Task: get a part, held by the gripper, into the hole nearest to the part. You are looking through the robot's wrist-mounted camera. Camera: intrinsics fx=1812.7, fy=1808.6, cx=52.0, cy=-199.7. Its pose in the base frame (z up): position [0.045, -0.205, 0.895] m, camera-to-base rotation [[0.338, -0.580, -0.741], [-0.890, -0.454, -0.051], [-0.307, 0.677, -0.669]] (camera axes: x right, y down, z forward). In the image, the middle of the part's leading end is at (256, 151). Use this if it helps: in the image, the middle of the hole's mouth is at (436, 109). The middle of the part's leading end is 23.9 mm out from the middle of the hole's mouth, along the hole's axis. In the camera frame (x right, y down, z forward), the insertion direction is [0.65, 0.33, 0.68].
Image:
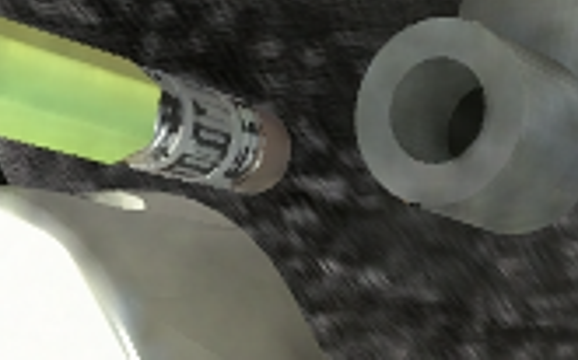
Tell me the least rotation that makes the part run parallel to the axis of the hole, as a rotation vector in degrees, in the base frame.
[-4, 0, 4]
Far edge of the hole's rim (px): (393, 94)
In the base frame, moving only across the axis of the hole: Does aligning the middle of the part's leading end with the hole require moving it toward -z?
Yes
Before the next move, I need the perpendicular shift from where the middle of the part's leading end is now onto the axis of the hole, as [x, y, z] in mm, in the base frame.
[4.5, 1.3, -7.3]
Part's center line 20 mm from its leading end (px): (114, 109)
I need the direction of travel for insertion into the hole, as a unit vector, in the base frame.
[-0.47, -0.77, -0.44]
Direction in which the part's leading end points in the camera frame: [0.60, 0.30, 0.74]
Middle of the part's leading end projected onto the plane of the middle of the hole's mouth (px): (411, 203)
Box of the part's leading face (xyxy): [220, 109, 293, 194]
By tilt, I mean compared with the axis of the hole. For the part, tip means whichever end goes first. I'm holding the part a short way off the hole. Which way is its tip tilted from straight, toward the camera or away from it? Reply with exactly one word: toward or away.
away
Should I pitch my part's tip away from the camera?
No.
